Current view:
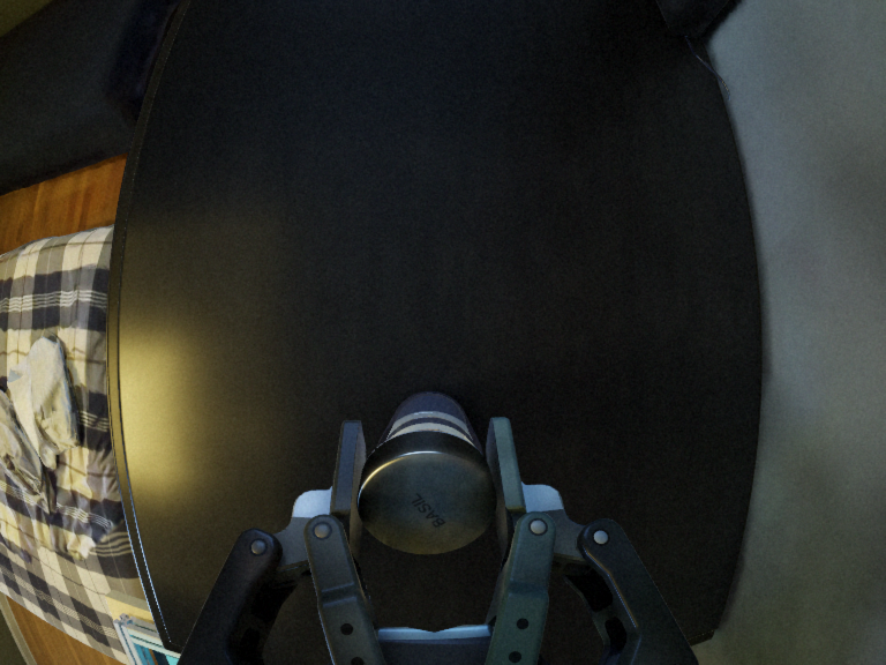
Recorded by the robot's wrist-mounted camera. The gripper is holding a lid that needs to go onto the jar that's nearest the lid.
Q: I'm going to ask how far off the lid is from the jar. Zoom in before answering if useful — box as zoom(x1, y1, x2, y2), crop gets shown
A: zoom(310, 340, 540, 570)
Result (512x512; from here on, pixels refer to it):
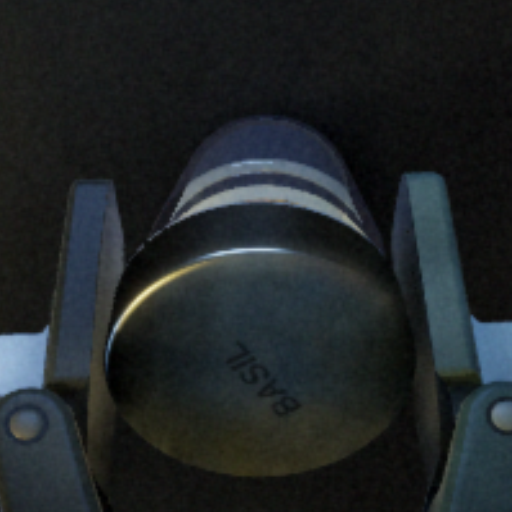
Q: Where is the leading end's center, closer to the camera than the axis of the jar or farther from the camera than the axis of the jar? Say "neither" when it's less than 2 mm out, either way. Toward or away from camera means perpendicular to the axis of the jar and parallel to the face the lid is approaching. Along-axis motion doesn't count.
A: neither
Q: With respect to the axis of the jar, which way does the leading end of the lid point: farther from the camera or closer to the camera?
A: closer
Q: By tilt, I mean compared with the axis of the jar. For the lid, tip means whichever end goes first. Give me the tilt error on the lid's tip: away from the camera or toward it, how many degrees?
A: Toward the camera, 19°
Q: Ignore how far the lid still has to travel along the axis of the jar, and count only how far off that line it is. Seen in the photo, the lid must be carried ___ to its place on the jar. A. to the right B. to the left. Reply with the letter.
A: A
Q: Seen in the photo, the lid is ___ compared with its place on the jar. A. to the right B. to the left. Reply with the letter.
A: B
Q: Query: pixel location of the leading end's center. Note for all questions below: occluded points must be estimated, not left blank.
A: [258, 320]
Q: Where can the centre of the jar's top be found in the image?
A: [265, 280]
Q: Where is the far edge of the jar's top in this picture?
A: [262, 389]
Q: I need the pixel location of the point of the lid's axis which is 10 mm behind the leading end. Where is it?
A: [259, 362]
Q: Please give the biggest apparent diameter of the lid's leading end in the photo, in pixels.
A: 289 px
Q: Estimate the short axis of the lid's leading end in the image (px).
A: 220 px
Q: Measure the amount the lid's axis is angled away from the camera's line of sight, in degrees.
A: 39°
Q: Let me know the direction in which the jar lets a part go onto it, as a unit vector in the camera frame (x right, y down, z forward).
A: [-0.03, 0.03, 1.00]
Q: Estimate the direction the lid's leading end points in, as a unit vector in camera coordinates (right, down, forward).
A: [-0.05, -0.30, 0.95]
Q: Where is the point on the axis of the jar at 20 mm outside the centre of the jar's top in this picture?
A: [264, 317]
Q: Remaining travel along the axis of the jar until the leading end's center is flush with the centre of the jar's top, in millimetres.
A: 21 mm
